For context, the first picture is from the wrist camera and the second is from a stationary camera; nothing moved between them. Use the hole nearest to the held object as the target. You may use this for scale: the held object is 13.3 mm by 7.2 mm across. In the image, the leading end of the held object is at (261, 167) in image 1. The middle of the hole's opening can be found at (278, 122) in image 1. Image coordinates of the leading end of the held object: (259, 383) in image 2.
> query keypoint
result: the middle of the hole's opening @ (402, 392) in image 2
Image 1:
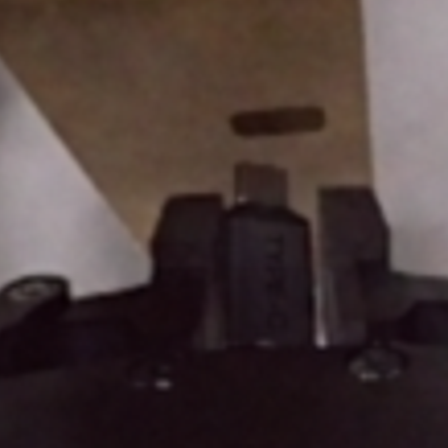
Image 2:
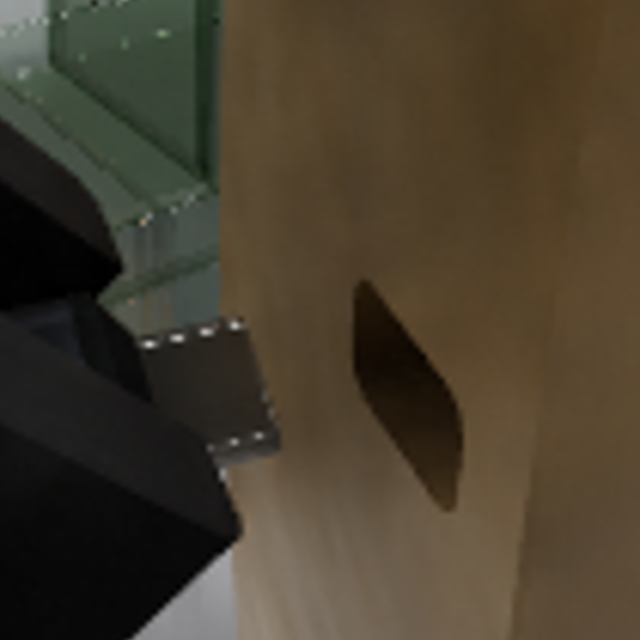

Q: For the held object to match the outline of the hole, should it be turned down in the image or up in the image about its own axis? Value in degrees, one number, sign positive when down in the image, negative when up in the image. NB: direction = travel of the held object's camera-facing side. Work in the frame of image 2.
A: -32
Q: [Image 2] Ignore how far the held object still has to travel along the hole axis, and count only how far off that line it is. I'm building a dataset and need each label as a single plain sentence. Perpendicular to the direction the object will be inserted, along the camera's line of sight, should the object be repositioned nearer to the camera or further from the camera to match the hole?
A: It should be repositioned nearer to the camera.
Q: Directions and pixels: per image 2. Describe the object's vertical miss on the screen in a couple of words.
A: Too far up
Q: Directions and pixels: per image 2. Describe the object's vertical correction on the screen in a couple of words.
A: Move it down
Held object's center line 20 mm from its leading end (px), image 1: (265, 304)
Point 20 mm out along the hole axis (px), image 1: (283, 249)
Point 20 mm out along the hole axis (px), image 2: (59, 480)
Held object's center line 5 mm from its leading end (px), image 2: (174, 404)
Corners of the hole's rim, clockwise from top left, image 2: (355, 262), (466, 409), (454, 530), (350, 378)
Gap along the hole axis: 8 mm
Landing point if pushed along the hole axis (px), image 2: (384, 354)
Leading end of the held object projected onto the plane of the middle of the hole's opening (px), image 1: (260, 121)
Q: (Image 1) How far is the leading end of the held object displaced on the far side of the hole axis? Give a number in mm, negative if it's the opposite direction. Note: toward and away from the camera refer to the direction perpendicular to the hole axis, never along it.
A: -1
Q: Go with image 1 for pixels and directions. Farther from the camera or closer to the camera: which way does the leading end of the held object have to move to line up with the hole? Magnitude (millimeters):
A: Farther, 1 mm
